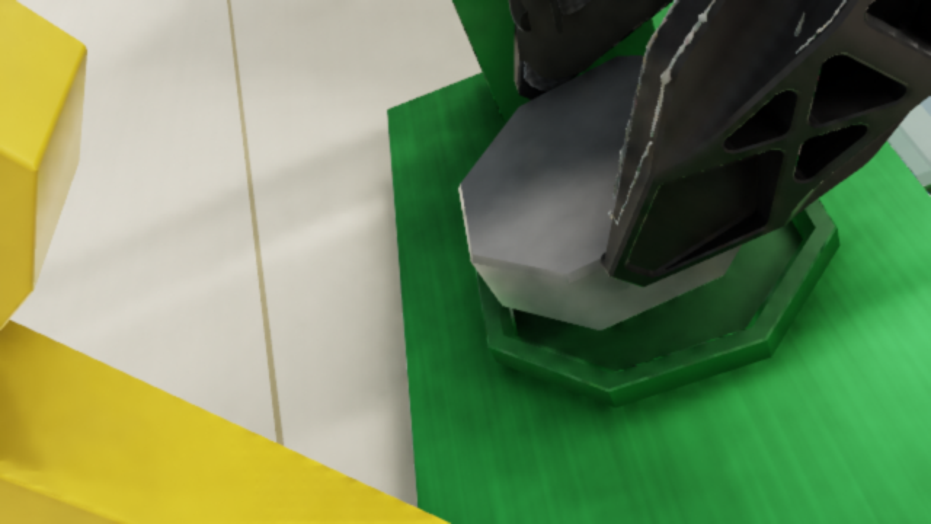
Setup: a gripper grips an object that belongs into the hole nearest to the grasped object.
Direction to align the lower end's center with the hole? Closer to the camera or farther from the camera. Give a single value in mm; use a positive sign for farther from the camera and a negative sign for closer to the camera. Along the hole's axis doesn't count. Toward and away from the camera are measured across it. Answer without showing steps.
0.6

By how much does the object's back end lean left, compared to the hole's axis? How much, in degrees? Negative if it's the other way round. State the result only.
7

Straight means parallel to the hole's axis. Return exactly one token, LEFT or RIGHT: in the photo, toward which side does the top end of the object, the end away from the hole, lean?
LEFT
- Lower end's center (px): (625, 210)
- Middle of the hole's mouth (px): (640, 240)
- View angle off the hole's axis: 48°
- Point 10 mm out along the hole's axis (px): (623, 194)
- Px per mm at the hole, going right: 6.5
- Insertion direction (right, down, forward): [0.36, 0.69, 0.63]
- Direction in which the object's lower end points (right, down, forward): [0.47, 0.65, 0.60]
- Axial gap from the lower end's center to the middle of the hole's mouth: 7.4 mm
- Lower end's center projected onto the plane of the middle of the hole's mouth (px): (637, 244)
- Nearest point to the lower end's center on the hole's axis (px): (628, 206)
